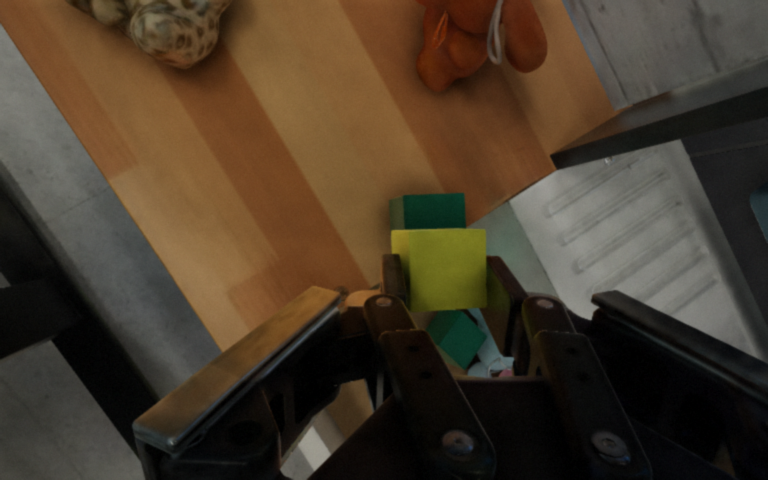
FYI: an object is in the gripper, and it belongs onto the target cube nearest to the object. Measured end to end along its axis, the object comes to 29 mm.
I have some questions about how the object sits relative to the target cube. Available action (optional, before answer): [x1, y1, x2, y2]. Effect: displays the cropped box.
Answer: [300, 180, 520, 400]
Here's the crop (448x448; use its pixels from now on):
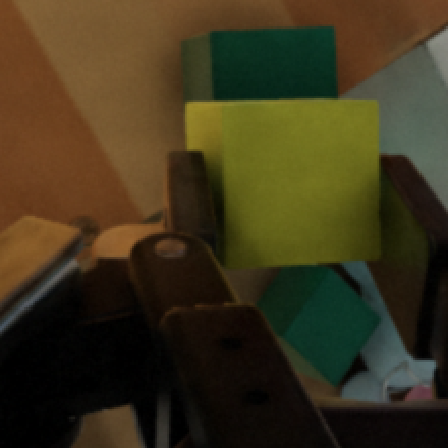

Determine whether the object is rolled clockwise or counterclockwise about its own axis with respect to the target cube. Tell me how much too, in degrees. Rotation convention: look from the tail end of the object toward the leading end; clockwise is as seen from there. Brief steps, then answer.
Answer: Across its leading end, its midline runs from (253, 100) to (256, 237)
Matched to the target cube, that would run from (251, 100) to (257, 237)
So it's rolled about 1° clockwise
Answer: clockwise, 1 degree

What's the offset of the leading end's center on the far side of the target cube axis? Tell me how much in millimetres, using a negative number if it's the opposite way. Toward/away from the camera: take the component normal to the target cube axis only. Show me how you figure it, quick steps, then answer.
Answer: Leading end at (254, 169), target cube at (277, 94)
Gap along the axis ≈ 8.3 mm
Pushed straight on, it lands at (243, 166)
Its miss has a component of 27.4 px towards the camera
Scale that way ≈ 4.37 px/mm
Offset = 27.4 / 4.37 = 6.3 mm
Answer: -6.3

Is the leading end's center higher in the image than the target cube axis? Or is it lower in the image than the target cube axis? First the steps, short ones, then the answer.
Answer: Leading end at (254, 169), target cube at (277, 94)
Gap along the axis ≈ 8.3 mm
Pushed straight on, it lands at (243, 166)
Its miss has a component of 74.8 px down in the image
Scale that way ≈ 4.58 px/mm
Offset = 74.8 / 4.58 = 16.3 mm
Answer: lower

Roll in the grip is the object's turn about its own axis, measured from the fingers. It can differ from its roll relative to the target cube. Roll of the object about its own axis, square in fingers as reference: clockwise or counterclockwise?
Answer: counterclockwise
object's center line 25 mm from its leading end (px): (295, 181)
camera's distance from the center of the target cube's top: 19.6 cm
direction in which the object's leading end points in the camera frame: [-0.20, -0.04, 0.98]
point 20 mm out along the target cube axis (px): (310, 93)
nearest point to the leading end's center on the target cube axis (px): (290, 94)
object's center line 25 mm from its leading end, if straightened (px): (297, 179)
